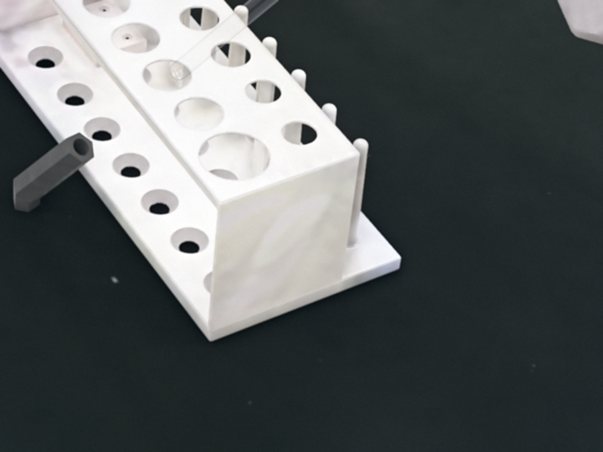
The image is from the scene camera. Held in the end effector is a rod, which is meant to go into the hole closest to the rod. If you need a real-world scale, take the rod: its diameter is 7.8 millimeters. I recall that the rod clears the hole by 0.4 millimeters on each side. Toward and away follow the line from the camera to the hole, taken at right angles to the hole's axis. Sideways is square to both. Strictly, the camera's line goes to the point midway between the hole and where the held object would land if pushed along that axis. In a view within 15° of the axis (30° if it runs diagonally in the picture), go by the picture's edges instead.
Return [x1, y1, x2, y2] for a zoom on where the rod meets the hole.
[60, 30, 260, 230]
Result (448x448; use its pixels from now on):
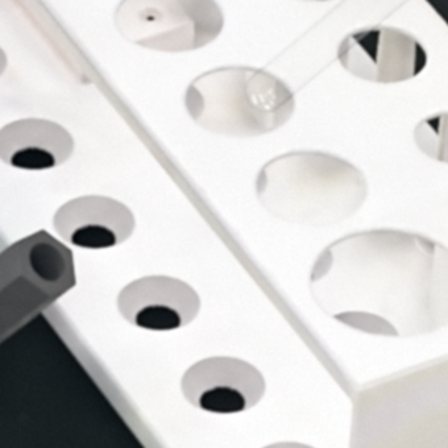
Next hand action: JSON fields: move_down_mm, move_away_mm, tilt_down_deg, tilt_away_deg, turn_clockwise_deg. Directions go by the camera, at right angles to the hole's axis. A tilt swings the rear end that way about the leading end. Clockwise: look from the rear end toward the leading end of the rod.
{"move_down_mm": 0.4, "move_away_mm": -0.3, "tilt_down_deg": 2, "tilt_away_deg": 1, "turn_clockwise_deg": 0}
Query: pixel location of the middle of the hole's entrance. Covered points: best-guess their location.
(47, 262)
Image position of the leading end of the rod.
(256, 99)
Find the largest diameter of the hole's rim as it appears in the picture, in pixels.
43 px
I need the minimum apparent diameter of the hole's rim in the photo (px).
32 px
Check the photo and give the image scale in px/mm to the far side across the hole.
3.7
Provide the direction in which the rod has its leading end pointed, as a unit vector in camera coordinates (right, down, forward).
[-0.57, 0.39, 0.72]
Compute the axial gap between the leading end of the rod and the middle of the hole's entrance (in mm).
75.8 mm
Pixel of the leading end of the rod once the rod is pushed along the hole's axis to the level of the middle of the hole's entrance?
(46, 259)
